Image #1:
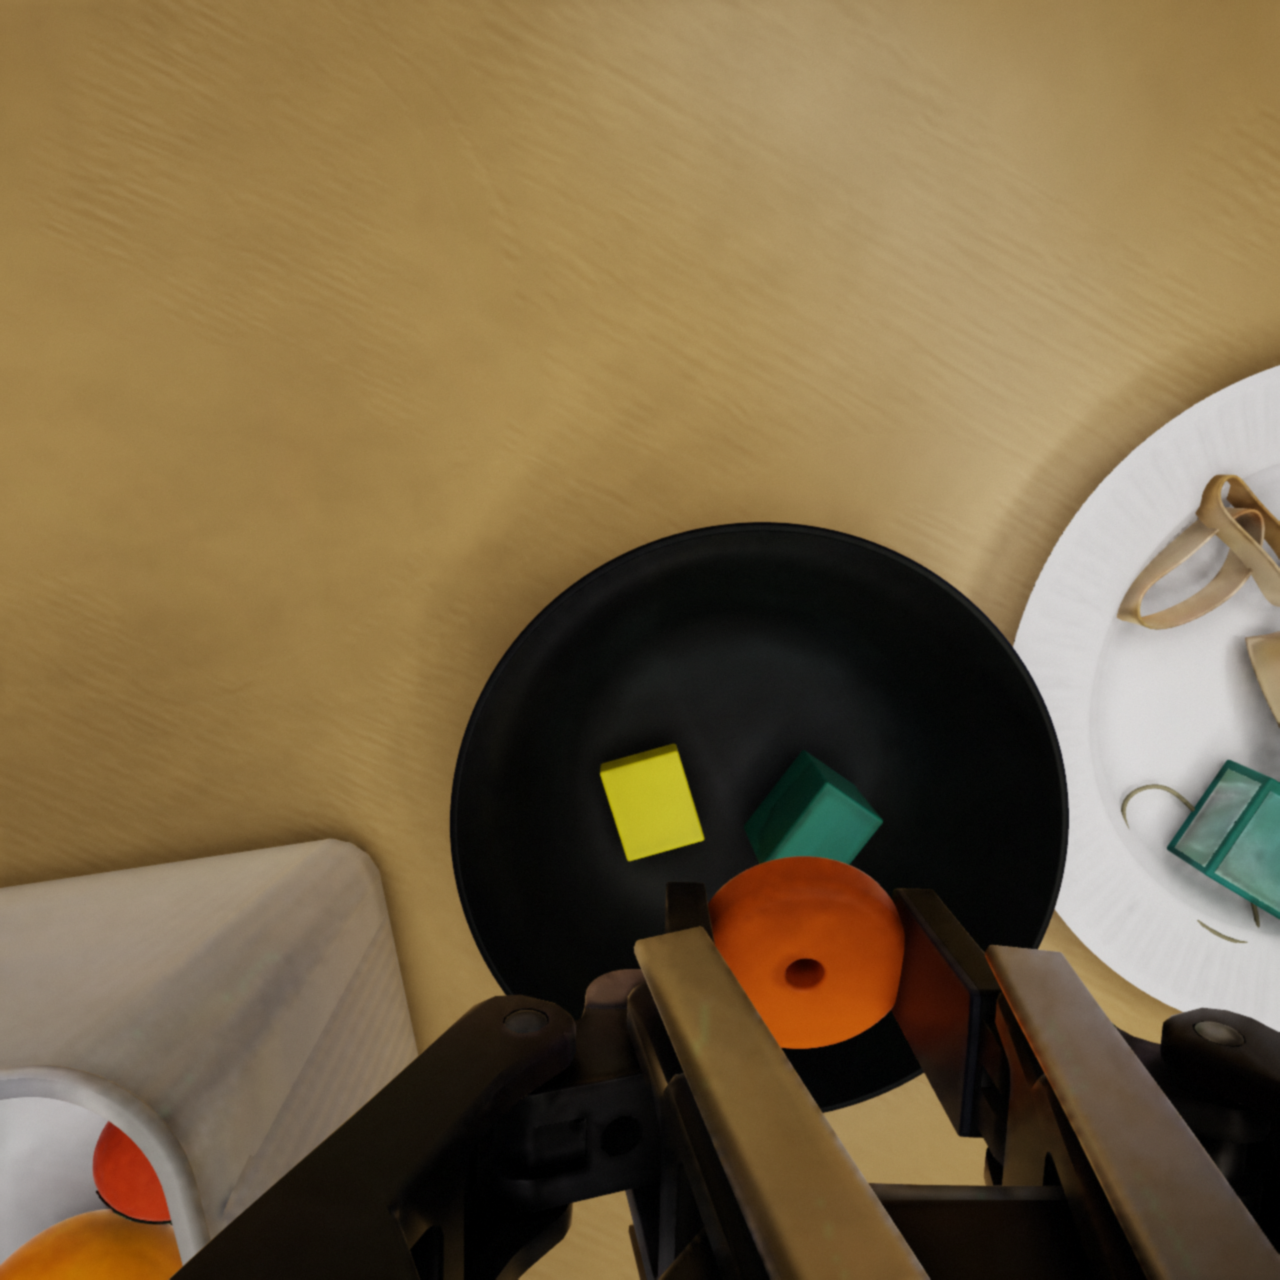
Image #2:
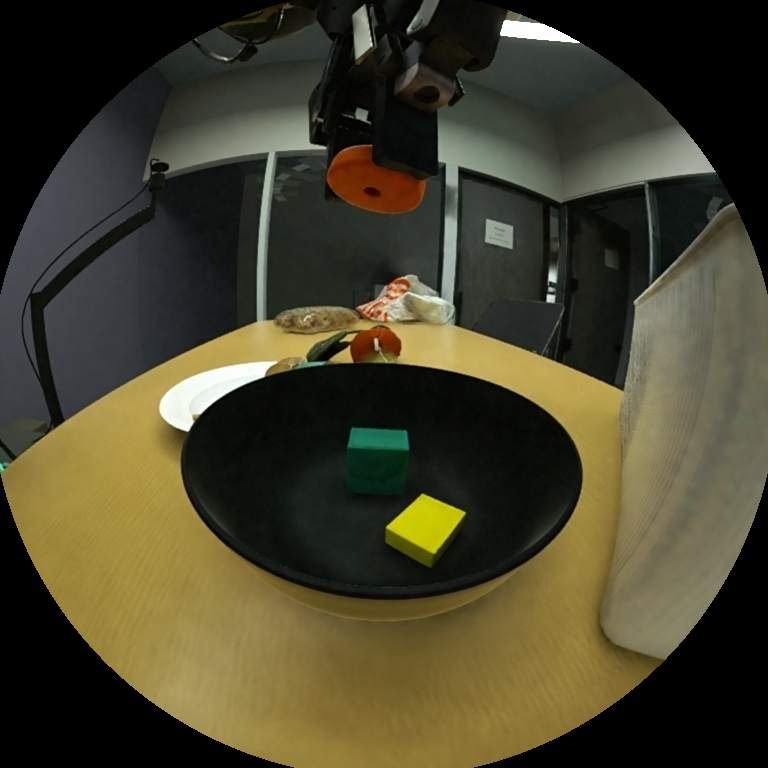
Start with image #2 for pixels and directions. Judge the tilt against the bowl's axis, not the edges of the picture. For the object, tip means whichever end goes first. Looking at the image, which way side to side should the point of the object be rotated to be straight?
Right
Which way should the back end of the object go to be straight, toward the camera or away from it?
Toward the camera, by 10°.
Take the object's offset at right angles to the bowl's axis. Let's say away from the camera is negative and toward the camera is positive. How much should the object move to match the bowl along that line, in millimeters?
-9.0 mm
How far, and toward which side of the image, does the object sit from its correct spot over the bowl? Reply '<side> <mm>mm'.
left 8.6mm
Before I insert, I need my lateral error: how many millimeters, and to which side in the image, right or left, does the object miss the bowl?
8.6 mm, left
